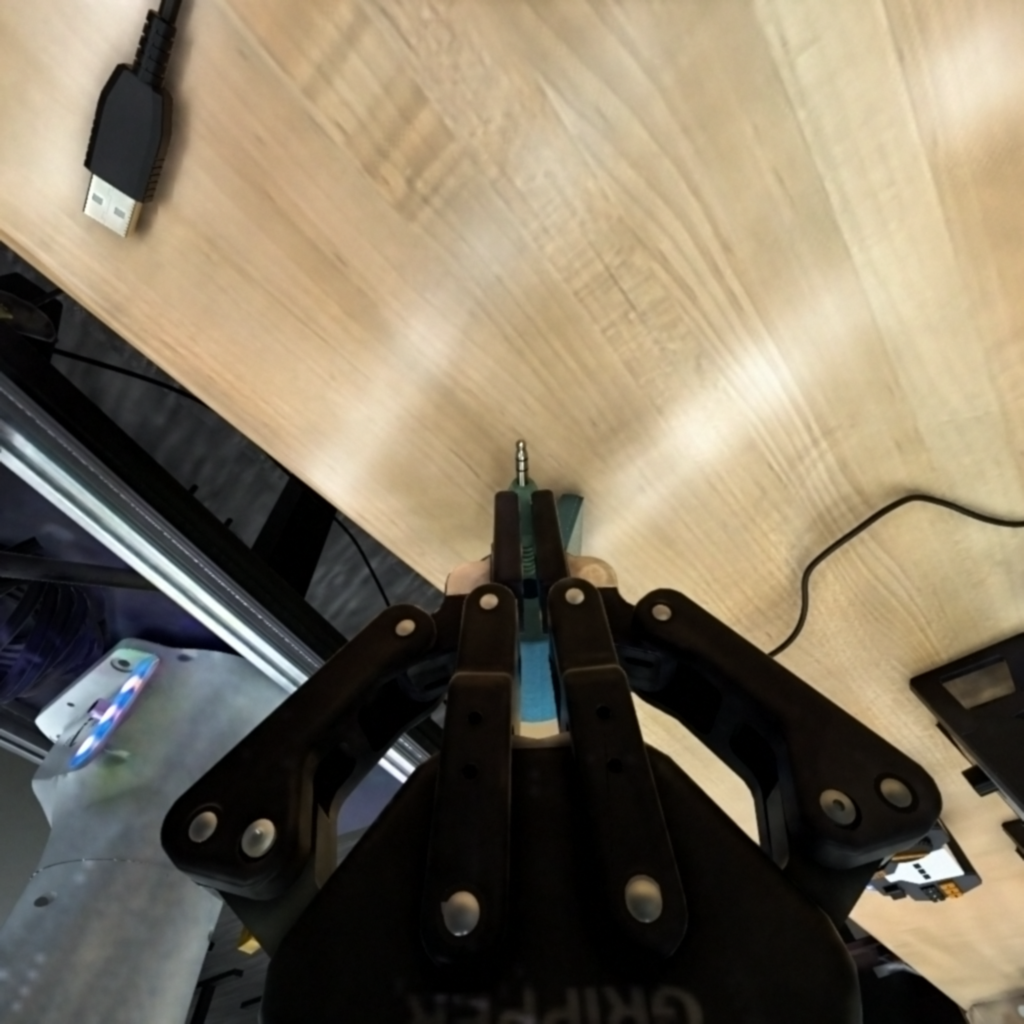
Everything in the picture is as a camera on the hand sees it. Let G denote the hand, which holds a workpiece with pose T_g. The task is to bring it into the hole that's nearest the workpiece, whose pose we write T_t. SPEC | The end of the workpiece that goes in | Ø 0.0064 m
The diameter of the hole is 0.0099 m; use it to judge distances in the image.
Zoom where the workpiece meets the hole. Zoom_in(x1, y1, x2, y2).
zoom_in(450, 480, 580, 610)
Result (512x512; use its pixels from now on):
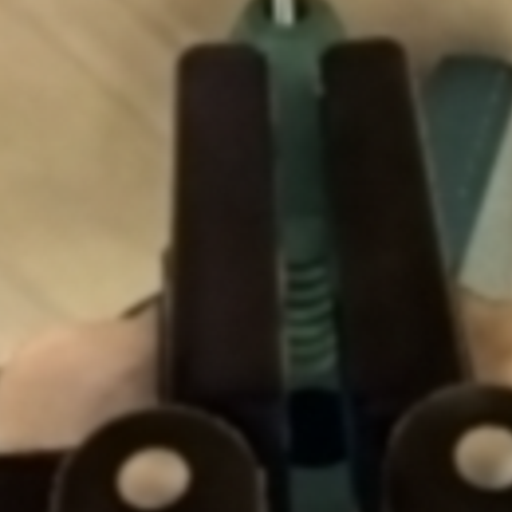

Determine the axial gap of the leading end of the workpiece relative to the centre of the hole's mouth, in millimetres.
9

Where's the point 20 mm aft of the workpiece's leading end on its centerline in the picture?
(295, 176)

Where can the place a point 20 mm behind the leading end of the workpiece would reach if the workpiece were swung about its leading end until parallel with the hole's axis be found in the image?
(297, 161)

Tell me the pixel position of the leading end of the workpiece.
(303, 351)

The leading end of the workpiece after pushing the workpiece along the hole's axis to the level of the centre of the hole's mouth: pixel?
(305, 425)

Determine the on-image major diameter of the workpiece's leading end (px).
68

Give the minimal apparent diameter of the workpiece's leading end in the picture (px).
50

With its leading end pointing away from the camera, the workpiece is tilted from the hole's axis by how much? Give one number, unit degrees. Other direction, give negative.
5

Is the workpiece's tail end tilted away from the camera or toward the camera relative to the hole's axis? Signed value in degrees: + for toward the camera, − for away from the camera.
5

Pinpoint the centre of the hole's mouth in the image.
(311, 427)

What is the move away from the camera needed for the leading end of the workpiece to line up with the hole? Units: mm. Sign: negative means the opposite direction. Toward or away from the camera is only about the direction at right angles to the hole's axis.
0

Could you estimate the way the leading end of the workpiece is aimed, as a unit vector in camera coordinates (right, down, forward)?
[0.05, 0.75, 0.66]

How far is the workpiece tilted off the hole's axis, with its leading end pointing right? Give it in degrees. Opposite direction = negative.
1
